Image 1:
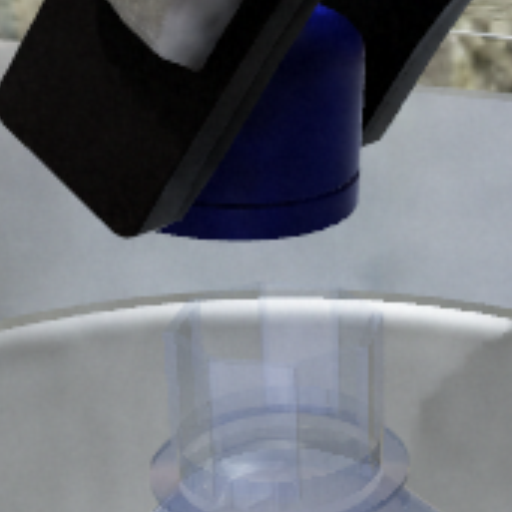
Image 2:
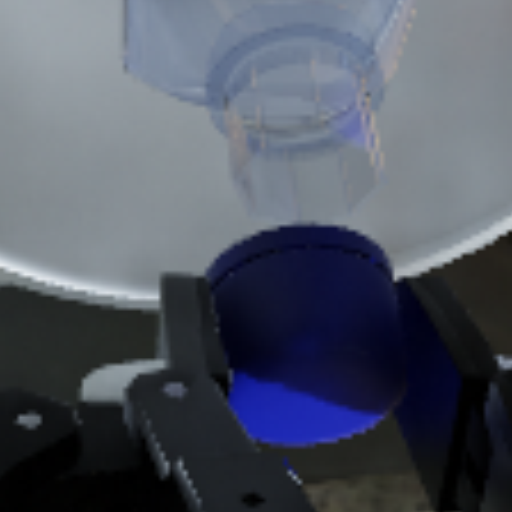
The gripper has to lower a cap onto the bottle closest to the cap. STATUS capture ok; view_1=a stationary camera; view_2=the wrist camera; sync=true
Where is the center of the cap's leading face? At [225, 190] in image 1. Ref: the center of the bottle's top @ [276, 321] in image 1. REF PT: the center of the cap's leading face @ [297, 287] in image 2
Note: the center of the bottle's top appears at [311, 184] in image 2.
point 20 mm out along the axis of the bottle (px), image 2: [326, 285]
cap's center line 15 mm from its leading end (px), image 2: [307, 364]
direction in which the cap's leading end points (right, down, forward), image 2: [-0.02, -0.76, 0.65]
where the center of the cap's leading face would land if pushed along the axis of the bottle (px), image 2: [287, 216]
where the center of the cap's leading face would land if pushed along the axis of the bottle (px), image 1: [230, 298]
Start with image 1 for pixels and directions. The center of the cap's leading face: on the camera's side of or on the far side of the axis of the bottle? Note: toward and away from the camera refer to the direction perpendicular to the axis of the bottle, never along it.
far side
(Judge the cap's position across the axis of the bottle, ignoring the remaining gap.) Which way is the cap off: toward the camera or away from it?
Away from the camera, 7 mm.
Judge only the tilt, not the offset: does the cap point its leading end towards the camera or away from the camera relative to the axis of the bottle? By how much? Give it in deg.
1.5 degrees away
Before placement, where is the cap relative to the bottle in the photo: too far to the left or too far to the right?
It's too far to the left.
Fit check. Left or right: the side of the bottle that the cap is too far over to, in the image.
Left
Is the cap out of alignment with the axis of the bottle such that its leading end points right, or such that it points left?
left
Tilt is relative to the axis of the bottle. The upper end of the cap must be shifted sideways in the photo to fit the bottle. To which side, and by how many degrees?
Left, 3.4°
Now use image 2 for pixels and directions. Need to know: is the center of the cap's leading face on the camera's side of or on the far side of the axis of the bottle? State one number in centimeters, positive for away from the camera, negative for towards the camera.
0.8
